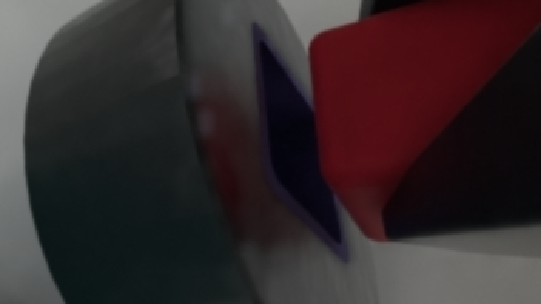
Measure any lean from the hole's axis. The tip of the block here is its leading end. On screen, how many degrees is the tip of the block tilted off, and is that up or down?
5°, up
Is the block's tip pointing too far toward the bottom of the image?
No
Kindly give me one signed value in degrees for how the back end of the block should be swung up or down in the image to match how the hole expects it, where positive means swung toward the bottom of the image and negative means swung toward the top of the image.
-5°
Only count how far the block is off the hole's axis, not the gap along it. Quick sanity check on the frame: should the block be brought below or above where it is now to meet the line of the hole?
Above
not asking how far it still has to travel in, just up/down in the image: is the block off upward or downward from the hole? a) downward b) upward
a
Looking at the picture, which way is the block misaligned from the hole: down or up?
Down
